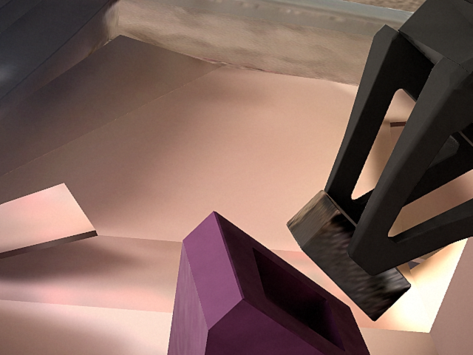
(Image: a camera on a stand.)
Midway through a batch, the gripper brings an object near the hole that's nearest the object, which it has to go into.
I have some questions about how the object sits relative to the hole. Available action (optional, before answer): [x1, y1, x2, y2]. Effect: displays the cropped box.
[200, 155, 400, 355]
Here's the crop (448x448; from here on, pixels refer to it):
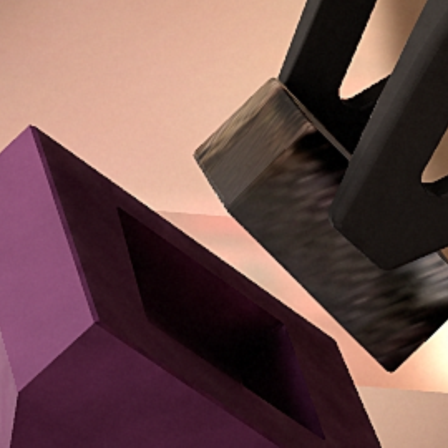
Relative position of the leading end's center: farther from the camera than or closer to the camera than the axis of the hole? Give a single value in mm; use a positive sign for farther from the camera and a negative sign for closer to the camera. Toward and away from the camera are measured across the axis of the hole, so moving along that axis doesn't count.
-0.8
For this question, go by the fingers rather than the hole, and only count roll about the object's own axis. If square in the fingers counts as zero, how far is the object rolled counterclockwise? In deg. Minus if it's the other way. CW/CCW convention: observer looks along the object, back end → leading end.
0
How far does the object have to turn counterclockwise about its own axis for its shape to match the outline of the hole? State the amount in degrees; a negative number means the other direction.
+11
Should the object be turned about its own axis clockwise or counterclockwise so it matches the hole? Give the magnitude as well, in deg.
11° counterclockwise
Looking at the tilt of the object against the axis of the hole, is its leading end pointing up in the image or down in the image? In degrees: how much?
1° down
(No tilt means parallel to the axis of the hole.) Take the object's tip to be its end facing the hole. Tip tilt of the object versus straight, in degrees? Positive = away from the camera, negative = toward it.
-11°
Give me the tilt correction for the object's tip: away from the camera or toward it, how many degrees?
Away from the camera, 11°
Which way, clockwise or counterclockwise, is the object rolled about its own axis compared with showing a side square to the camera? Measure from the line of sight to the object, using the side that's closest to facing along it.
counterclockwise
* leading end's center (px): (287, 263)
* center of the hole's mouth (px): (219, 322)
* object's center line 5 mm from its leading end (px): (309, 243)
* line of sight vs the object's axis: 85°
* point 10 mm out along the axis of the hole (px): (261, 284)
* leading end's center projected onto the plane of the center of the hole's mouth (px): (219, 324)
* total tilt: 11°
